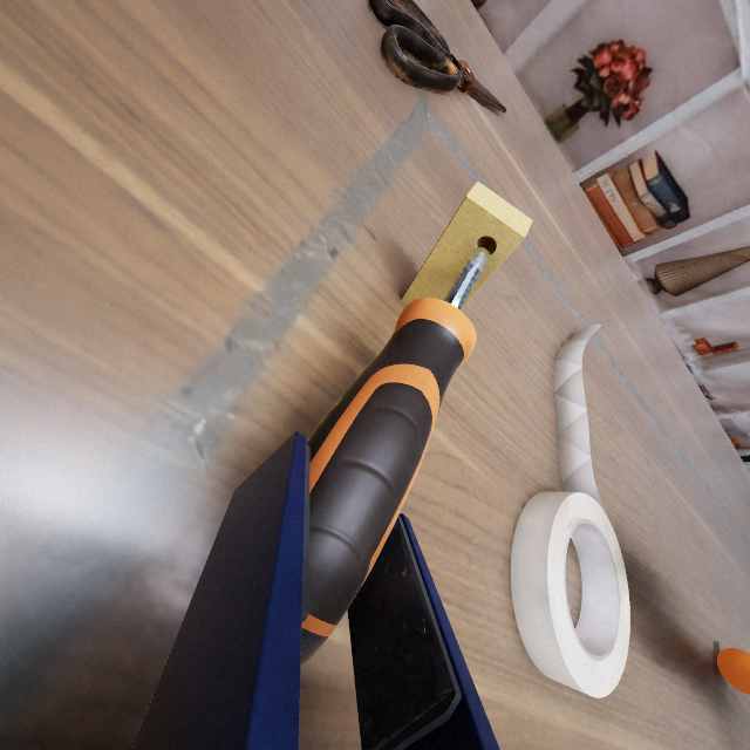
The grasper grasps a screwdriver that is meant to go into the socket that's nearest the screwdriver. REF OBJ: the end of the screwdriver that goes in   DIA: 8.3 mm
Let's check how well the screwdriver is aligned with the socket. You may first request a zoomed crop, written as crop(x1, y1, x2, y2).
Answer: crop(430, 200, 550, 320)
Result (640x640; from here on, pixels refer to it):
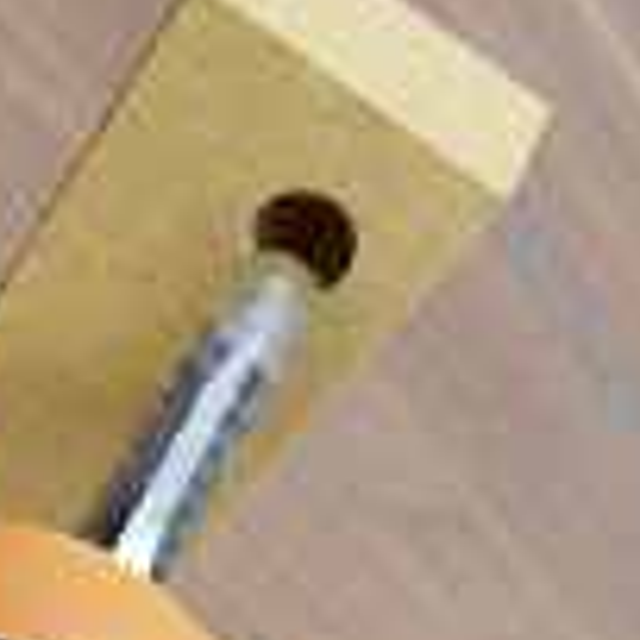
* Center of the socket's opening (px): x=299, y=244
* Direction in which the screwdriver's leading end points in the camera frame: [0.49, -0.75, 0.44]
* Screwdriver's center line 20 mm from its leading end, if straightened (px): x=205, y=408
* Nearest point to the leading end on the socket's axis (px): x=283, y=272
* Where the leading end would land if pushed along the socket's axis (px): x=289, y=263

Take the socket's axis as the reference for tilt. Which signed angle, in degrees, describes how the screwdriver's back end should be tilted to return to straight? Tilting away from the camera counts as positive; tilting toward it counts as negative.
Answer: -8.8°

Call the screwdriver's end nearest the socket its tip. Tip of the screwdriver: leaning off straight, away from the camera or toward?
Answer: Toward

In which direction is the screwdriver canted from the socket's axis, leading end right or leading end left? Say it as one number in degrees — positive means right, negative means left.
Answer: 0.1

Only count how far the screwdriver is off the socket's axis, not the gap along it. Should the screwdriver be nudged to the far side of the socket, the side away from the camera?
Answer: No

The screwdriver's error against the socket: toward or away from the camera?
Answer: Away
